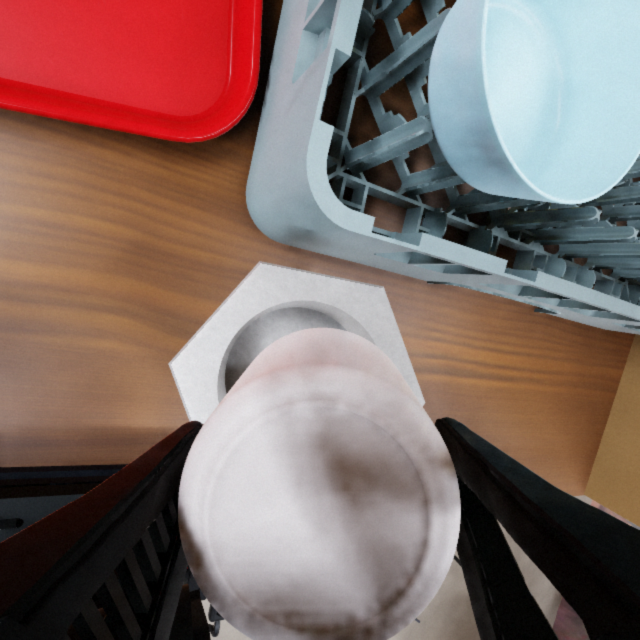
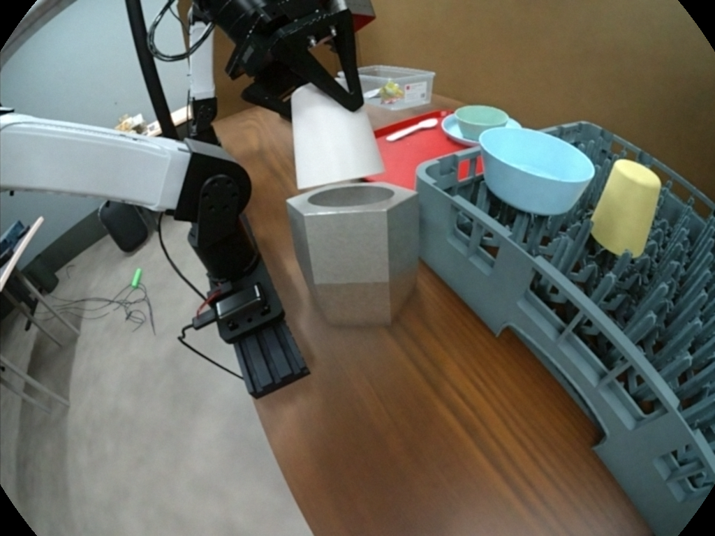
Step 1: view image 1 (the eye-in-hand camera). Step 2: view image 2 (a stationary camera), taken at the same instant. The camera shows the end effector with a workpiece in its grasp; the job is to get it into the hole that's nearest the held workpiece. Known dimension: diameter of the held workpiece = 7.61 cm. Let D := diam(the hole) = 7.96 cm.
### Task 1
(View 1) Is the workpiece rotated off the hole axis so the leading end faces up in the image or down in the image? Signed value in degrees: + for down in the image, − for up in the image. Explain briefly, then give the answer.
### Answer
Leading end at [322, 416]
50 mm back along its center line: [320, 455]
If it were straight, that would be at [353, 454]
The difference has a component of 0.7 px down in the image
At about 3.54 px/mm, that's 0.7 / 3.54 = 0.2 mm
Its rear end leans asin(0.2 / 50) = 0° that way
So: 0

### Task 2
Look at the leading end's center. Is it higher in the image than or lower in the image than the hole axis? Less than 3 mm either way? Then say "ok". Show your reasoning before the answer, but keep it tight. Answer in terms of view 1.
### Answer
Leading end at [322, 416], hole at [304, 384]
Gap along the axis ≈ 16.0 mm
Pushed straight in, it lands at [316, 409]
Its miss has a component of 25.1 px down in the image
Scale that way ≈ 2.14 px/mm
Offset = 25.1 / 2.14 = 11.7 mm
So: Lower

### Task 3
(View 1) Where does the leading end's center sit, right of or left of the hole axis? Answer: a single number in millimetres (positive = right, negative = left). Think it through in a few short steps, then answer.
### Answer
Leading end at [322, 416], hole at [304, 384]
Gap along the axis ≈ 16.0 mm
Pushed straight in, it lands at [316, 409]
Its miss has a component of 11.5 px right
Scale that way ≈ 2.1 px/mm
Offset = 11.5 / 2.1 = 5.5 mm
So: 5.5

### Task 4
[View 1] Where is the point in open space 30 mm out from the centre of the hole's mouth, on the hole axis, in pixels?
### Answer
[314, 394]

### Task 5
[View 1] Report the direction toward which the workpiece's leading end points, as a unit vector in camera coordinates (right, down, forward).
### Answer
[0.01, 0.05, 1.00]

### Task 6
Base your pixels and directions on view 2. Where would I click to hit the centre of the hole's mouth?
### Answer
[350, 194]

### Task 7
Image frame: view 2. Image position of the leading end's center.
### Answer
[341, 180]

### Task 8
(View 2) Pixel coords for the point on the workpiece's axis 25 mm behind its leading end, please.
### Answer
[336, 152]

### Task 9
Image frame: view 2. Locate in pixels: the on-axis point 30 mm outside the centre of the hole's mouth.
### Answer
[348, 162]

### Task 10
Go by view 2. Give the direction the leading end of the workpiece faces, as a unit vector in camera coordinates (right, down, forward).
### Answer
[0.18, 0.93, 0.32]

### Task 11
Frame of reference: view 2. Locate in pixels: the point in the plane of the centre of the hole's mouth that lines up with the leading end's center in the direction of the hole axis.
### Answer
[343, 198]
